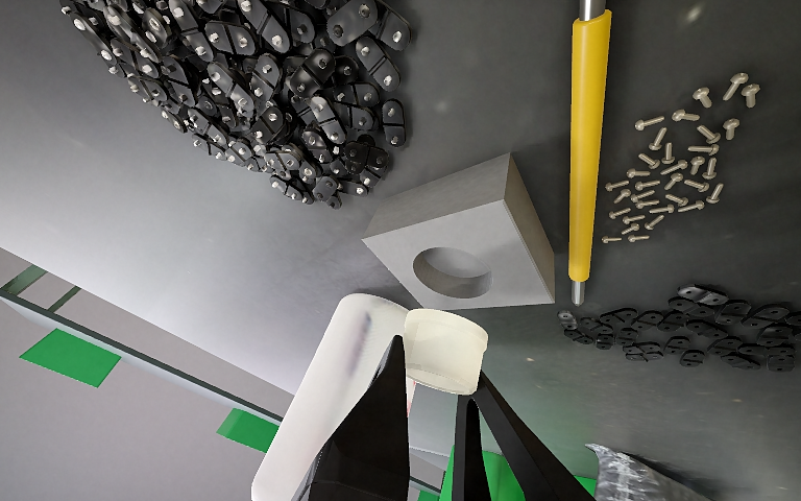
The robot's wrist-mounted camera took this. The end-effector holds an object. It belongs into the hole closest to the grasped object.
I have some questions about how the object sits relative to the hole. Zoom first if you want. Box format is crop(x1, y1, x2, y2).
crop(350, 210, 560, 420)
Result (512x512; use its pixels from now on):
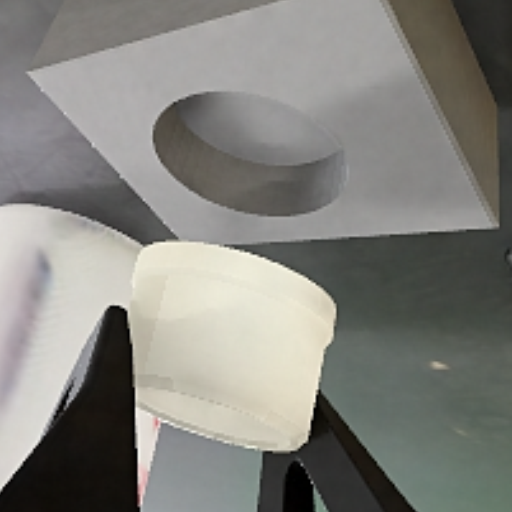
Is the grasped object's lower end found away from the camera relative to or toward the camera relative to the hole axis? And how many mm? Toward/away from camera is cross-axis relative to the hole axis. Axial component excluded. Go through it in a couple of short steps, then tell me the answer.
Leading end at (234, 285), hole at (246, 159)
Gap along the axis ≈ 29.1 mm
Pushed straight in, it lands at (261, 168)
Its miss has a component of 5.7 px away from the camera
Scale that way ≈ 2.63 px/mm
Offset = 5.7 / 2.63 = 2.2 mm
Answer: 2.2 mm away
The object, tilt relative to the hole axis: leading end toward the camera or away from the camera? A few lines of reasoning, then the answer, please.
Leading end at (234, 285)
20 mm back along its center line: (212, 387)
If it were straight, that would be at (211, 383)
The difference has a component of 4.3 px away from the camera
At about 1.89 px/mm, that's 4.3 / 1.89 = 2.3 mm
Its tail end leans asin(2.3 / 20) = 7° that way, so its leading end points toward the camera
Answer: Toward
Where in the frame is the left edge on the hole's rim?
(150, 135)
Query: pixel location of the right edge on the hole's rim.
(348, 184)
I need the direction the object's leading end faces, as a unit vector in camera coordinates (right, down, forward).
[0.28, -0.81, 0.52]
